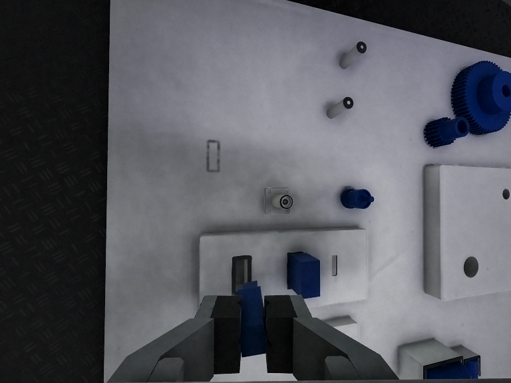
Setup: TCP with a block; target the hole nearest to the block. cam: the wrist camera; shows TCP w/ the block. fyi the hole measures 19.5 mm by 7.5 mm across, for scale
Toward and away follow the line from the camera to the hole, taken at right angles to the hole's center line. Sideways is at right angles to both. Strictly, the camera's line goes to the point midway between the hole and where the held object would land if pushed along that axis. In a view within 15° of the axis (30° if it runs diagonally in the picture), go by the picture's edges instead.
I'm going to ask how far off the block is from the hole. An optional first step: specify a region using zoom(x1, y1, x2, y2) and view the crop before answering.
zoom(200, 220, 350, 370)
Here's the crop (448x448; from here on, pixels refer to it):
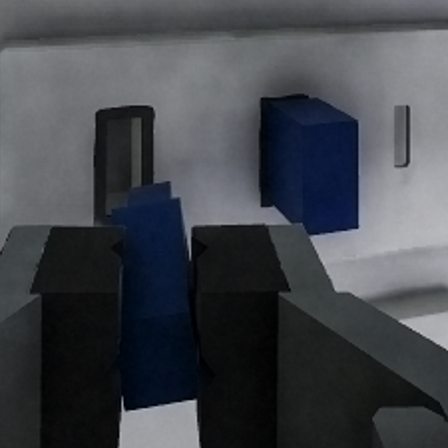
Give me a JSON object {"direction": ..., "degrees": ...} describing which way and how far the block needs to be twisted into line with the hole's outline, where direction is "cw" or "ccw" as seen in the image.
{"direction": "cw", "degrees": 9.7}
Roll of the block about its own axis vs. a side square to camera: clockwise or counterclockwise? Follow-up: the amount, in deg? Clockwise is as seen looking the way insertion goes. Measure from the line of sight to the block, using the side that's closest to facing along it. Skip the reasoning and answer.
10.4° counterclockwise
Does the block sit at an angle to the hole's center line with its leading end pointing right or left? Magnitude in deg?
12.6° right
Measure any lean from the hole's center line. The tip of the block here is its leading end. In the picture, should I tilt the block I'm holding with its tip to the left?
Yes
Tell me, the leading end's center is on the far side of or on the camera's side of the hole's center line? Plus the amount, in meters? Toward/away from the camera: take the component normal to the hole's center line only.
0.000 m
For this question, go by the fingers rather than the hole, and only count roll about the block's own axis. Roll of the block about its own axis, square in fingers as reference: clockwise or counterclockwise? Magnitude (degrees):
9.7° counterclockwise
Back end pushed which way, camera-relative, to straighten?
Away from the camera.
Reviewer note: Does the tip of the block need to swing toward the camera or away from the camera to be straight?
The tip needs to swing 7.0° toward the camera.
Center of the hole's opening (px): x=124, y=166
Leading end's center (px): x=159, y=244
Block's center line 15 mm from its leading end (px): x=158, y=302
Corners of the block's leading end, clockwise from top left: x=128, y=188, x=170, y=181, x=190, y=300, x=148, y=307
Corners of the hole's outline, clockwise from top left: x=106, y=119, x=142, y=117, x=142, y=213, x=105, y=217
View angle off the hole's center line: 23.8°
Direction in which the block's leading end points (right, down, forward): [0.00, 0.03, 1.00]
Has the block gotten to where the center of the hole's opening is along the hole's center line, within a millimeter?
No
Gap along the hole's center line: 0.031 m
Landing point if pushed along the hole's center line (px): x=122, y=166
